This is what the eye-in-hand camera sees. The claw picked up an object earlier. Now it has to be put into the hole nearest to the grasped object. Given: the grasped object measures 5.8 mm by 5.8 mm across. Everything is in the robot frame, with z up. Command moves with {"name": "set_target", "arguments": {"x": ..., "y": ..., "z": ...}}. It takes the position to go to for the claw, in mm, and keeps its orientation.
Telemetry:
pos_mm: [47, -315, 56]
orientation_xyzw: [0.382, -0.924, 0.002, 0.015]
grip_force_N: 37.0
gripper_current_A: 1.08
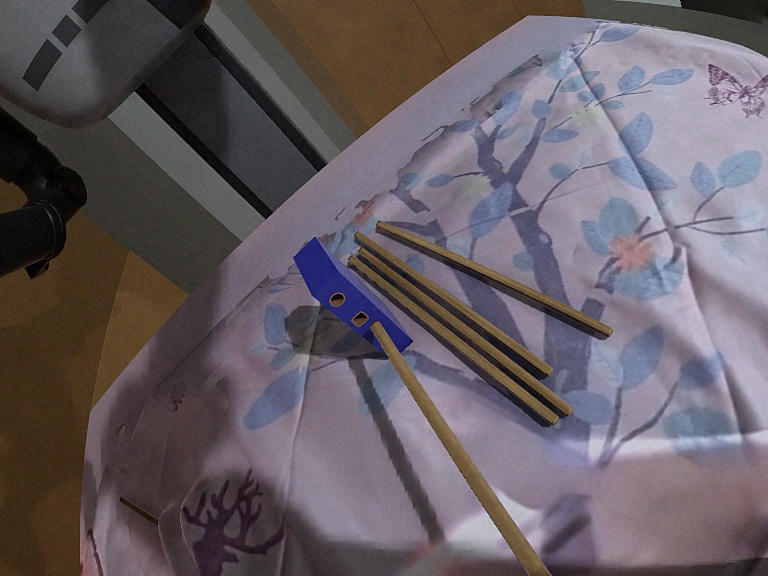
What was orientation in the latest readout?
[0.382, -0.924, 0.002, 0.015]
